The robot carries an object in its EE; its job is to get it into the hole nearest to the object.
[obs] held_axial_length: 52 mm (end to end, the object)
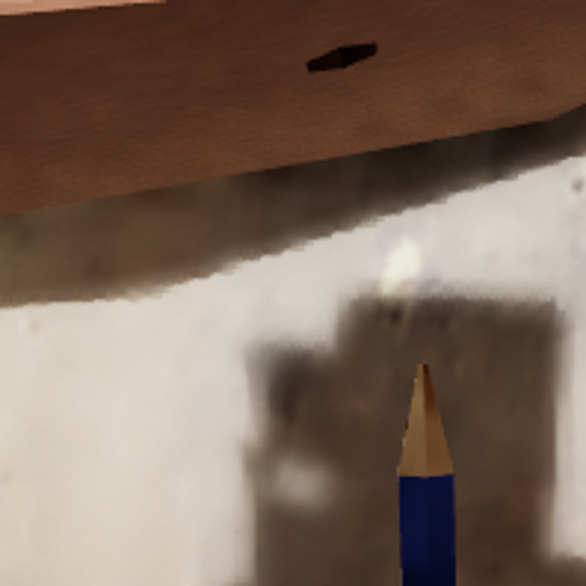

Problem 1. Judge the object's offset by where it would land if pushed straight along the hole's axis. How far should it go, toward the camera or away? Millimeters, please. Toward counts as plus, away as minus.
+9.7 mm

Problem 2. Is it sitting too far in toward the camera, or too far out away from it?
Too far out away from it

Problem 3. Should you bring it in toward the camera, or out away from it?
In toward the camera

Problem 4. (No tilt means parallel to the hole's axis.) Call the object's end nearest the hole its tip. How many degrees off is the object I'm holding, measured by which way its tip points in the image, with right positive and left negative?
12.8°

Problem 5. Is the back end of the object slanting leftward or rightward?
It slants leftward.
